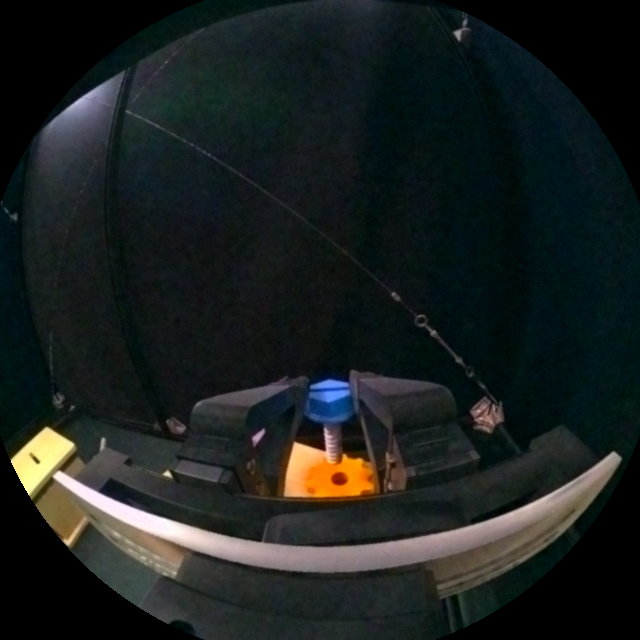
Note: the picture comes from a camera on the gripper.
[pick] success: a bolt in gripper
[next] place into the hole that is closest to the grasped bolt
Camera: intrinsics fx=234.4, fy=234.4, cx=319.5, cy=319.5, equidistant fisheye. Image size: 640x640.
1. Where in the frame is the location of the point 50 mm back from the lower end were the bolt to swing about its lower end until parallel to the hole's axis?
[329, 406]

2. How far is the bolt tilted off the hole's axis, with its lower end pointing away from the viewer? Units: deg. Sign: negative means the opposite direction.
-5

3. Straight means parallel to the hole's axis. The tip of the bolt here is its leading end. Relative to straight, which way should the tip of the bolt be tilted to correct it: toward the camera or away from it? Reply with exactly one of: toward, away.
away

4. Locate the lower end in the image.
[335, 459]

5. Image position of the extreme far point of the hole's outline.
[339, 472]

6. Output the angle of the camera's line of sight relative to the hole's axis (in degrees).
35°

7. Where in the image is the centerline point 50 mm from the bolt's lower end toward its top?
[330, 402]

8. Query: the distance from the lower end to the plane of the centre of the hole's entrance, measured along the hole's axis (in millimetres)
25.1 mm

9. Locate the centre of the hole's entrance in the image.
[339, 478]

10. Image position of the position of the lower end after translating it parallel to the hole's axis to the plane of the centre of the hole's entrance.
[337, 478]

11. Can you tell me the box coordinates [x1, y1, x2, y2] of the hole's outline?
[331, 472, 348, 485]
